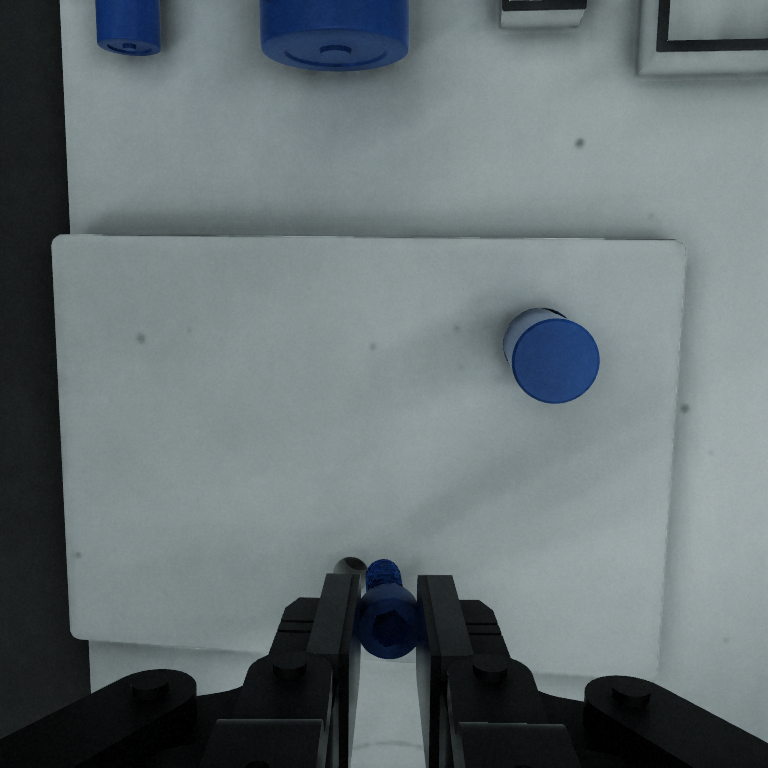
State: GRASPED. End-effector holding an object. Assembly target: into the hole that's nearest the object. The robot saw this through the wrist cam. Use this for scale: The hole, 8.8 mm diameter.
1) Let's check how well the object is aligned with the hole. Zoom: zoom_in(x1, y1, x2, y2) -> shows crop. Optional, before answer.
zoom_in(290, 450, 490, 650)
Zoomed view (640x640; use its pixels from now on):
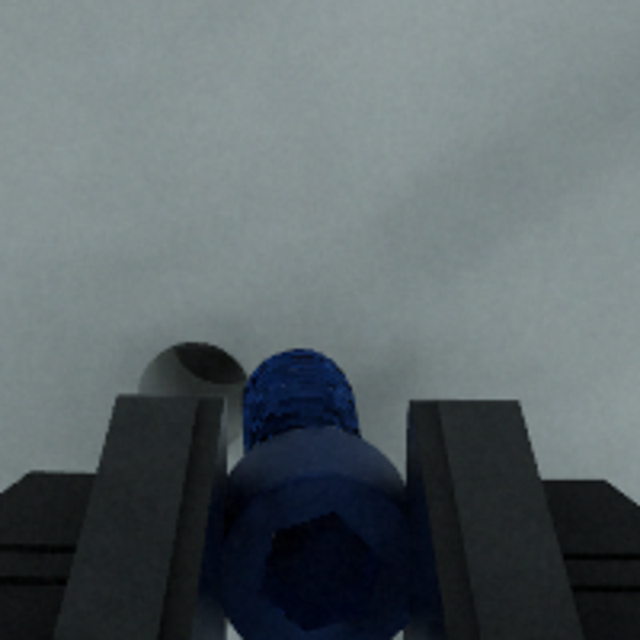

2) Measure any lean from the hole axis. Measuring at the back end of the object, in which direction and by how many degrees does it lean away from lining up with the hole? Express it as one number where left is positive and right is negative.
-9°

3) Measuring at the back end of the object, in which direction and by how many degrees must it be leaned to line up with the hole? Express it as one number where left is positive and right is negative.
+9°

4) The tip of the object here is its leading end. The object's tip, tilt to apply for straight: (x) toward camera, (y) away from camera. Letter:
x

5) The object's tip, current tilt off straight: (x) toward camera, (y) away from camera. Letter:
y

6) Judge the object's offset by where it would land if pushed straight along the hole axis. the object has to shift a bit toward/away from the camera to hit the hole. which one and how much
away, 8 mm

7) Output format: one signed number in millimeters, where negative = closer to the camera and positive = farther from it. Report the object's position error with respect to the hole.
-8
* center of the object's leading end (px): [297, 402]
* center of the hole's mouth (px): [195, 398]
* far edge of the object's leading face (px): [279, 455]
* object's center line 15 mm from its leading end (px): [308, 489]
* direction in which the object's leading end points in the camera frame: [-0.05, -0.13, 0.99]
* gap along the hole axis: 13 mm
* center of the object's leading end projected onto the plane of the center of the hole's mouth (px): [317, 337]
